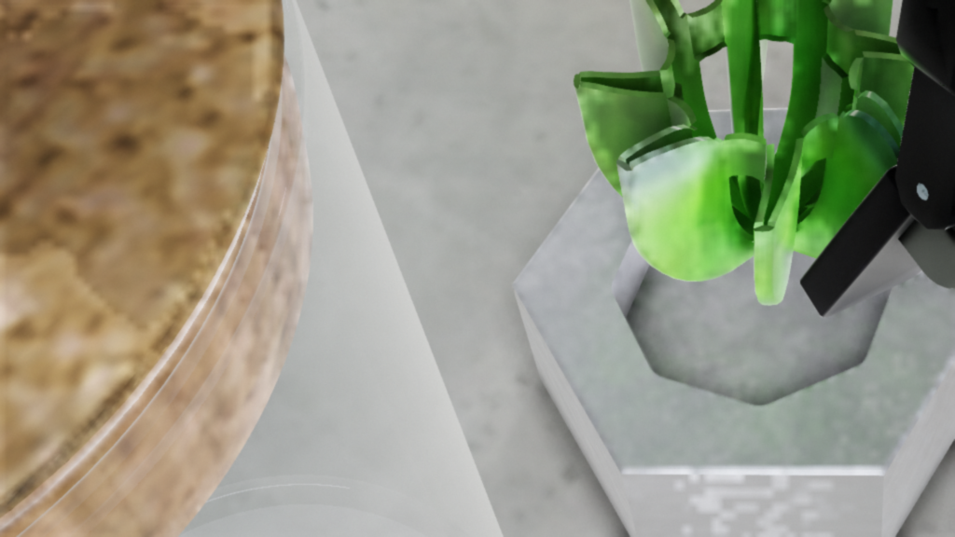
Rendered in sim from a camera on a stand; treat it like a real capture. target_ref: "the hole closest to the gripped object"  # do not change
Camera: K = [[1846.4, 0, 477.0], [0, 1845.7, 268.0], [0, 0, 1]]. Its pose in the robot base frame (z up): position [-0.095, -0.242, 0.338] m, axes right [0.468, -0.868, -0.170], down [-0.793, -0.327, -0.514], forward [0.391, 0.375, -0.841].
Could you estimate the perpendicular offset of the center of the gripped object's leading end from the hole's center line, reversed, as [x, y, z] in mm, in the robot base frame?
[-1.5, 2.2, 0.0]
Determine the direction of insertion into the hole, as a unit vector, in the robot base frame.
[0.00, 0.00, -1.00]
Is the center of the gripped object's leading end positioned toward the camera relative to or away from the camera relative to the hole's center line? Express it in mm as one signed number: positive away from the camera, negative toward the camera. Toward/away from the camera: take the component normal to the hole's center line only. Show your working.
Lower end at (763, 231), hole at (752, 279)
Gap along the axis ≈ 15.8 mm
Pushed straight in, it lands at (766, 277)
Its miss has a component of 1.3 px away from the camera
Scale that way ≈ 4.62 px/mm
Offset = 1.3 / 4.62 = 0.3 mm
Answer: 0.3
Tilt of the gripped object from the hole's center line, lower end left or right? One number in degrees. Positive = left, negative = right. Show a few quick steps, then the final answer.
Lower end at (763, 231)
50 mm back along its center line: (760, 53)
If it were straight, that would be at (750, 61)
The difference has a component of 10.6 px right
At about 6.49 px/mm, that's 10.6 / 6.49 = 1.6 mm
Its upper end leans asin(1.6 / 50) = 2° that way, so its lower end points left
Answer: 2
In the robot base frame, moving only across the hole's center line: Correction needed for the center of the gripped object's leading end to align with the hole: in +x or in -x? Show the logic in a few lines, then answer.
Move right ≈ -2.6 mm, along [0.47, -0.89, 0.00]
Move away from the camera ≈ -0.3 mm, along [0.89, 0.47, 0.00]
x: -2.6 × 0.47 + -0.3 × 0.89 = -1.5 mm
Answer: -x
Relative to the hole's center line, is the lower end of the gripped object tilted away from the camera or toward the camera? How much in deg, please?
Toward, 2°
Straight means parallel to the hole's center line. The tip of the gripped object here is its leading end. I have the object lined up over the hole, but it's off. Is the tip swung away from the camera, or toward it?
Toward the camera.
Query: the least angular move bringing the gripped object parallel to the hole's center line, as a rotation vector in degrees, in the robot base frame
[-1, -2, 0]
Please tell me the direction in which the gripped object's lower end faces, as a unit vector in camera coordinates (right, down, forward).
[0.14, 0.54, 0.83]
